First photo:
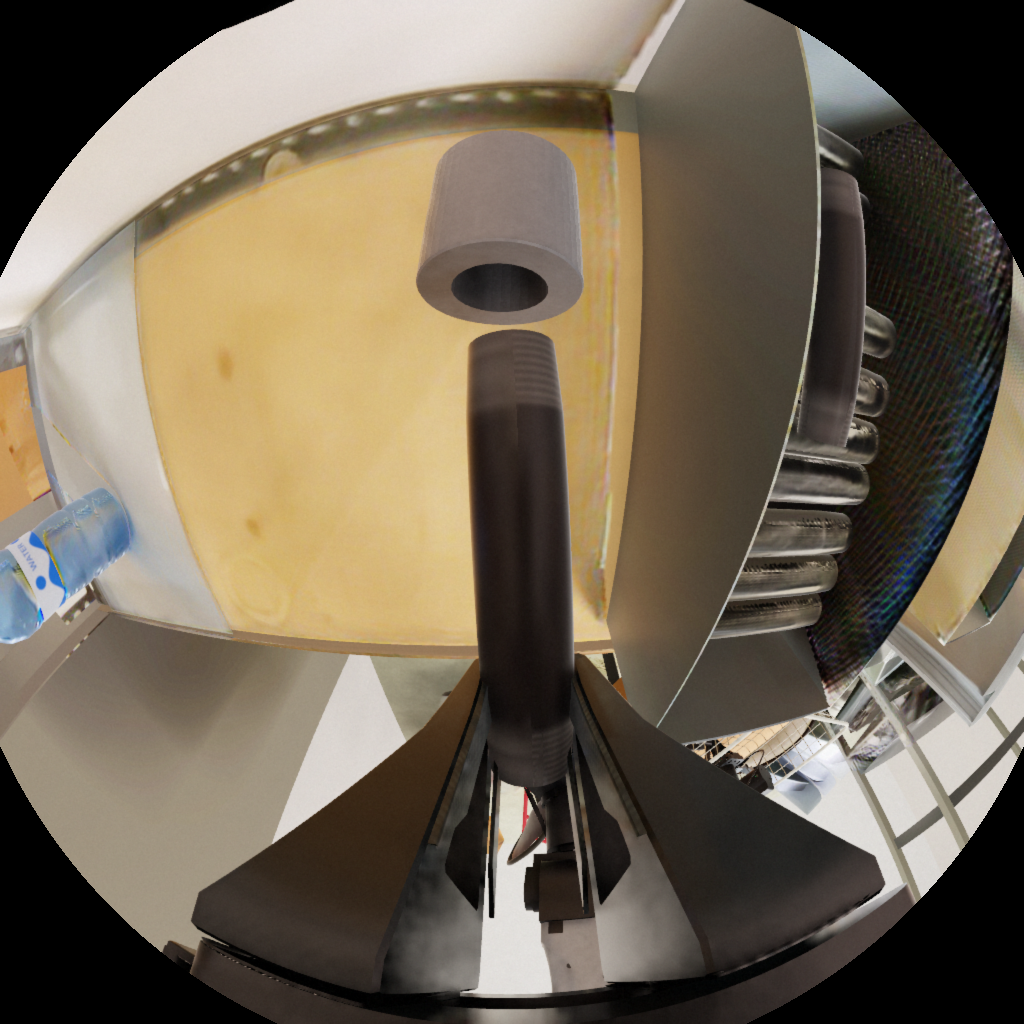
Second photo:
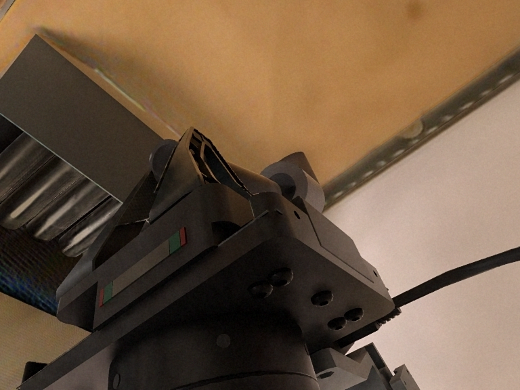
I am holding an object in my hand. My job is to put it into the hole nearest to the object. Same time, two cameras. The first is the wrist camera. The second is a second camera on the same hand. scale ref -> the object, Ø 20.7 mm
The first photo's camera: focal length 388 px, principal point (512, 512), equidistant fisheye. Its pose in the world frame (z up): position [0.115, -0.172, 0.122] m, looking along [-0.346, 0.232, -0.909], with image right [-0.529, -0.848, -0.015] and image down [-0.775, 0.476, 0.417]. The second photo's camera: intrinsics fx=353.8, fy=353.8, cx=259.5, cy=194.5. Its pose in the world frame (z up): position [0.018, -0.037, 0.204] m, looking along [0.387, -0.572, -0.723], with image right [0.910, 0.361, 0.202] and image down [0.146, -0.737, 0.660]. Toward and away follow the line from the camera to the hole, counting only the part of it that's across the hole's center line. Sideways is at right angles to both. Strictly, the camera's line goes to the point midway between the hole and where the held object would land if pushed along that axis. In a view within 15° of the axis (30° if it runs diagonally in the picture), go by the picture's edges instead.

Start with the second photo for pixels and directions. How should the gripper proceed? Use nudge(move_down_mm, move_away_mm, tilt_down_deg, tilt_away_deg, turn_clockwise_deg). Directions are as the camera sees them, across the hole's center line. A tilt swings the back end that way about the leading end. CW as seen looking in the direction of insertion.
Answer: nudge(-7.2, 5.3, -5, -1, 0)
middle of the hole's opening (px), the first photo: (499, 290)
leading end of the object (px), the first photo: (511, 348)
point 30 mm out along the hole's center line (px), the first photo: (494, 397)
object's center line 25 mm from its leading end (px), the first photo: (516, 458)
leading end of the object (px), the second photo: (268, 195)
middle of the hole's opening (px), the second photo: (279, 189)
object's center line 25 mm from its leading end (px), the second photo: (249, 188)
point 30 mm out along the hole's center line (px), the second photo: (261, 178)
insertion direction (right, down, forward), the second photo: [0.43, 0.22, 0.87]
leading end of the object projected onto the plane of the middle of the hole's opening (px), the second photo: (280, 201)
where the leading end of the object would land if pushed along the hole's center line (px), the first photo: (513, 273)
